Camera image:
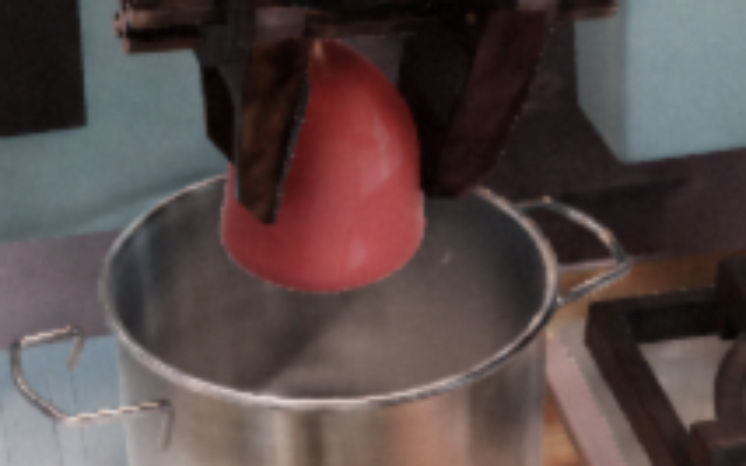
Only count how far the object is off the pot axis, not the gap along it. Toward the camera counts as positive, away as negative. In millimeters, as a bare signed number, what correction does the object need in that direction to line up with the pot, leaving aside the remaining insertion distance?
4
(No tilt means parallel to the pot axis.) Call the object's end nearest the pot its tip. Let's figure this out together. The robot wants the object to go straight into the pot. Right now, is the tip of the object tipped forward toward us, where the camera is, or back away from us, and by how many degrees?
Forward toward us, 4 degrees.
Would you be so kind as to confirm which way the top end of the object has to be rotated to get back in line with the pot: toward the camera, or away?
Toward
